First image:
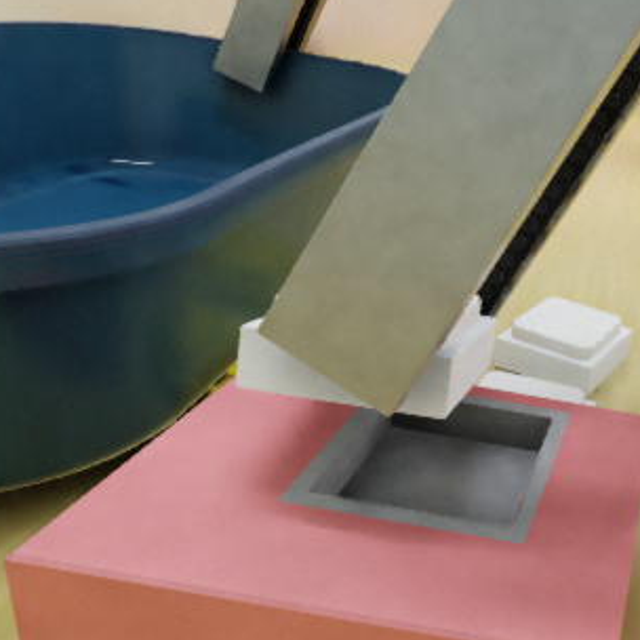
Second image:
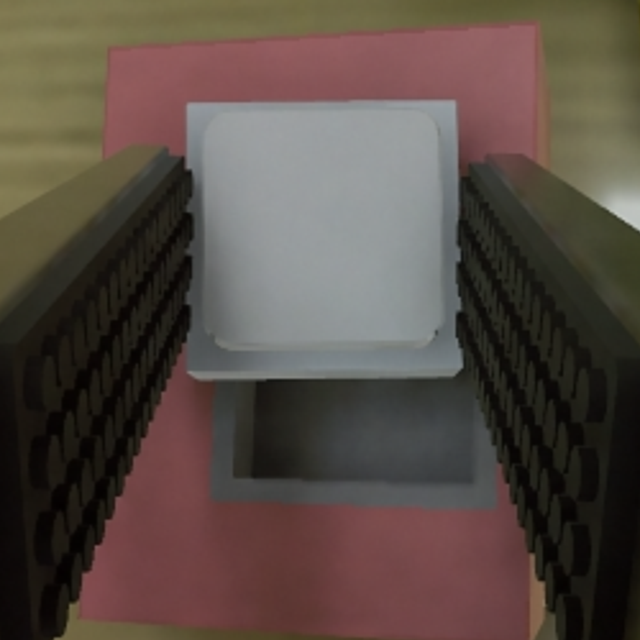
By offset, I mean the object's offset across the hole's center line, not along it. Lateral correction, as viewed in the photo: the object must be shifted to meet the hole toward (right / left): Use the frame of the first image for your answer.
Right

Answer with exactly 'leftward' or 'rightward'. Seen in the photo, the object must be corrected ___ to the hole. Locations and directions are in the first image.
rightward

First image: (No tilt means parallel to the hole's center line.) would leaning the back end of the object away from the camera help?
no

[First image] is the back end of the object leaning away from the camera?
yes

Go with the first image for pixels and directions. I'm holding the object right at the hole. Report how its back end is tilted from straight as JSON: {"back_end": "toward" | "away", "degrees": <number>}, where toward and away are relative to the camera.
{"back_end": "away", "degrees": 12.8}

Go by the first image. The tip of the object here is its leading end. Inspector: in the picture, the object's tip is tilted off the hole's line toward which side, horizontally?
Left

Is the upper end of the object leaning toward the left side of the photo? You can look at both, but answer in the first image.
No

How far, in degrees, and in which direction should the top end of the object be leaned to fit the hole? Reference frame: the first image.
4.2° to the left
